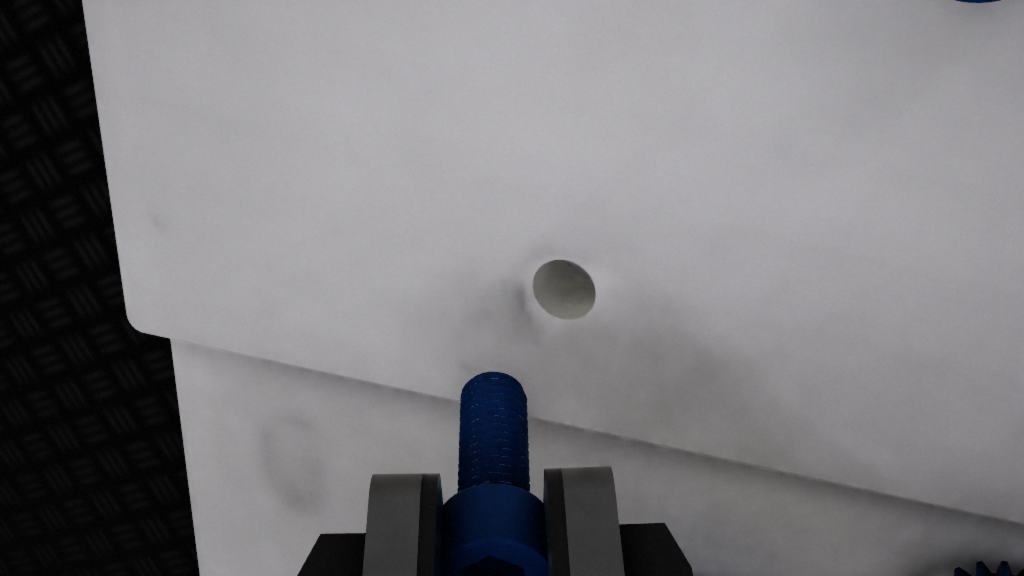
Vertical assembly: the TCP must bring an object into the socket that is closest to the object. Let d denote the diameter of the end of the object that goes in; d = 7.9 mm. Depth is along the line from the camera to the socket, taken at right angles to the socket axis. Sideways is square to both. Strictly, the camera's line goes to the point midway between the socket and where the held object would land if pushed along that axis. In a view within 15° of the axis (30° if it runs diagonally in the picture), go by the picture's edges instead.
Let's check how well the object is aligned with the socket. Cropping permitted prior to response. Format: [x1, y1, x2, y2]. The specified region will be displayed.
[160, 46, 690, 576]
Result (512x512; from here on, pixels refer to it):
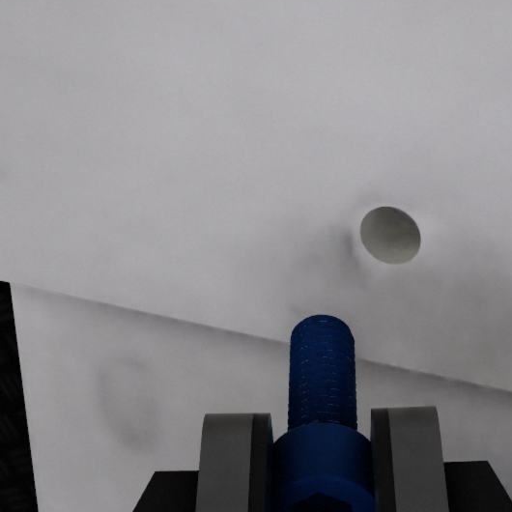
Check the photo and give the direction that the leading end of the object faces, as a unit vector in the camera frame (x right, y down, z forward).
[-0.01, -0.60, 0.80]
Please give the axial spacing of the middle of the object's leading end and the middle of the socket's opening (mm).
27.2 mm
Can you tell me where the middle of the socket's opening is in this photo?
(389, 236)
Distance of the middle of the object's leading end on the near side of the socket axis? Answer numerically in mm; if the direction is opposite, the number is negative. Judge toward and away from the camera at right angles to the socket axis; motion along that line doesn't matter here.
-1.3
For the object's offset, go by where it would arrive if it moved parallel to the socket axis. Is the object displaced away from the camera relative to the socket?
Yes
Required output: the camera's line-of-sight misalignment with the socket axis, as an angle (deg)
31.2°
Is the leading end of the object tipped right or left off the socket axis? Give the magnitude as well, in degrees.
Left, 23.7°
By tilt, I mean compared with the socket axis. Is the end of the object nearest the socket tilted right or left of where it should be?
left
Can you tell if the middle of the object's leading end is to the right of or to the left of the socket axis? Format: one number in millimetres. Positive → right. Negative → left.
1.0
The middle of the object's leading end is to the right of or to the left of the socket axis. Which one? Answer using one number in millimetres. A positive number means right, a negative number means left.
1.0
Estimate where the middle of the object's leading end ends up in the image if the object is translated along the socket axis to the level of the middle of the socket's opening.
(390, 246)
